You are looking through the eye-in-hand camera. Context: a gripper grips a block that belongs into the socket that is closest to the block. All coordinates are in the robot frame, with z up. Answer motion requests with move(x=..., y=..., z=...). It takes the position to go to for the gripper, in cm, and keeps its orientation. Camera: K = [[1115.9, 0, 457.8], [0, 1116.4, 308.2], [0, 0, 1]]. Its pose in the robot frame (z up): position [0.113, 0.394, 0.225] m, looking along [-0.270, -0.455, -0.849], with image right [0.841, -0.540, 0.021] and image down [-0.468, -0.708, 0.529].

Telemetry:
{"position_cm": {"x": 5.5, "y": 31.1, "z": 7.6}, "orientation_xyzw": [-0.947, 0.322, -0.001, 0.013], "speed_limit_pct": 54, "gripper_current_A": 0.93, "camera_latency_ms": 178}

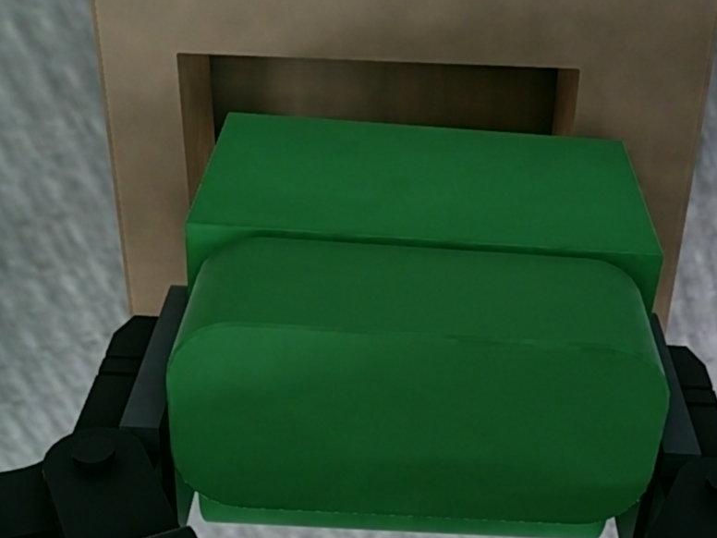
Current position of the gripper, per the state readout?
{"x": 5.5, "y": 31.1, "z": 7.6}

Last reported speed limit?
54%

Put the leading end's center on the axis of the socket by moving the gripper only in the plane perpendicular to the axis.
move(x=5.2, y=31.8, z=7.6)
